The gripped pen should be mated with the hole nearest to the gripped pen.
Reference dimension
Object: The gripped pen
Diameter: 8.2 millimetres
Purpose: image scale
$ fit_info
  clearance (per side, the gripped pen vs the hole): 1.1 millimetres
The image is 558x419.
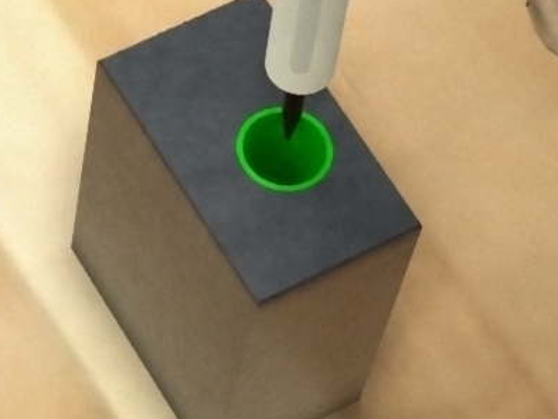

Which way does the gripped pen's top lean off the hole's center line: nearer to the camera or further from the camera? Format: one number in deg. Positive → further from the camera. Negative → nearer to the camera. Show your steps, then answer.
Lower end at (287, 137)
20 mm back along its center line: (303, 46)
If it were straight, that would be at (310, 49)
The difference has a component of 1.9 px further from the camera
At about 7.3 px/mm, that's 1.9 / 7.3 = 0.3 mm
Its top leans asin(0.3 / 20) = 1° that way, so its lower end points nearer to the camera
Final answer: 1
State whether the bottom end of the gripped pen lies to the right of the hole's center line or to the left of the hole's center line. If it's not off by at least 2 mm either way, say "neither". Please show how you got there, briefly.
Lower end at (287, 137), hole at (284, 148)
Gap along the axis ≈ 2.3 mm
Pushed straight in, it lands at (285, 146)
Its miss has a component of 0.1 px to the right
Scale that way ≈ 8.24 px/mm
Offset = 0.1 / 8.24 = 0.0 mm
Final answer: neither
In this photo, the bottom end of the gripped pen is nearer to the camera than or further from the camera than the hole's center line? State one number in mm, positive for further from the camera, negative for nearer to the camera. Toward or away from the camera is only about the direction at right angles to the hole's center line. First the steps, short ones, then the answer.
Lower end at (287, 137), hole at (284, 148)
Gap along the axis ≈ 2.3 mm
Pushed straight in, it lands at (285, 146)
Its miss has a component of 2.2 px further from the camera
Scale that way ≈ 7.05 px/mm
Offset = 2.2 / 7.05 = 0.3 mm
Final answer: 0.3
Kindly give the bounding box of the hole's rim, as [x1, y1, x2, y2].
[242, 112, 326, 185]
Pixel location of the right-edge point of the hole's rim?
(326, 159)
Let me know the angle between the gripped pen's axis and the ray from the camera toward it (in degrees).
32°
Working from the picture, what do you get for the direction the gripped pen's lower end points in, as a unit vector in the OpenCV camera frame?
[-0.02, 0.52, 0.85]
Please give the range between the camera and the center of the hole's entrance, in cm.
34.6 cm
